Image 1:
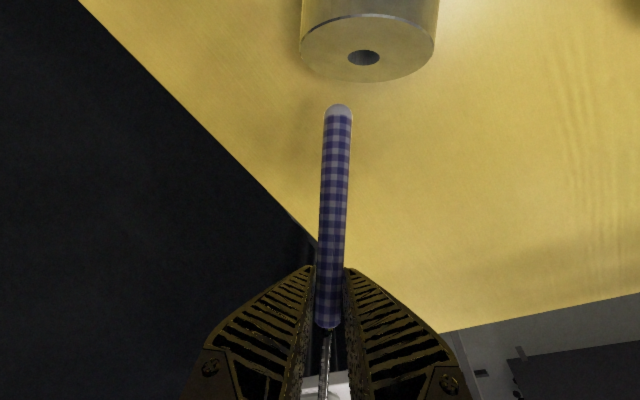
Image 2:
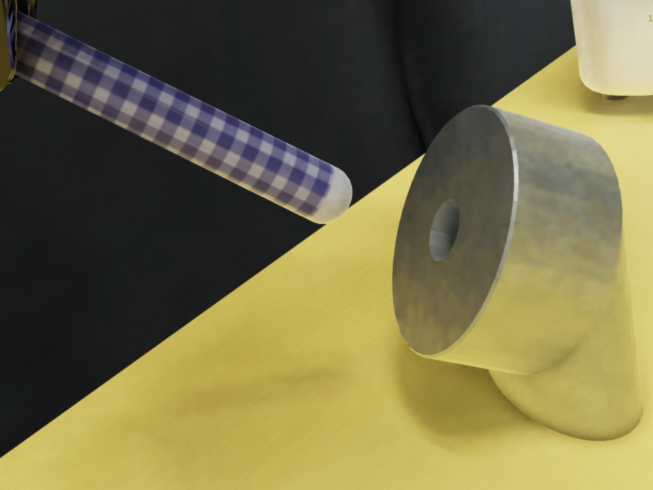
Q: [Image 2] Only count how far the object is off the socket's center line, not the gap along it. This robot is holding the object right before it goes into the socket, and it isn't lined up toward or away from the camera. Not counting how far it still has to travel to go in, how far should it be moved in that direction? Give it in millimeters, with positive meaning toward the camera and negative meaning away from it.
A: +9.7 mm
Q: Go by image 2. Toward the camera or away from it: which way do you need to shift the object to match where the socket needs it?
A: Toward
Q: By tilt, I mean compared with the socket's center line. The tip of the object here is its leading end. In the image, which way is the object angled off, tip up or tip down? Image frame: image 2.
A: Tip down
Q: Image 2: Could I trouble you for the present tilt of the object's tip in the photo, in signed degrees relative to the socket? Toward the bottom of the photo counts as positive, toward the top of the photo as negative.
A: +13°
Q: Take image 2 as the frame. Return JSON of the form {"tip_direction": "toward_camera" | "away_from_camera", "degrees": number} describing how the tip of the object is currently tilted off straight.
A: {"tip_direction": "away_from_camera", "degrees": 5}
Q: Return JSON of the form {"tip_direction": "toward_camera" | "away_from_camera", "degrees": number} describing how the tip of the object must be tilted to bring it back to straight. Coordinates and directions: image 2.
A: {"tip_direction": "toward_camera", "degrees": 5}
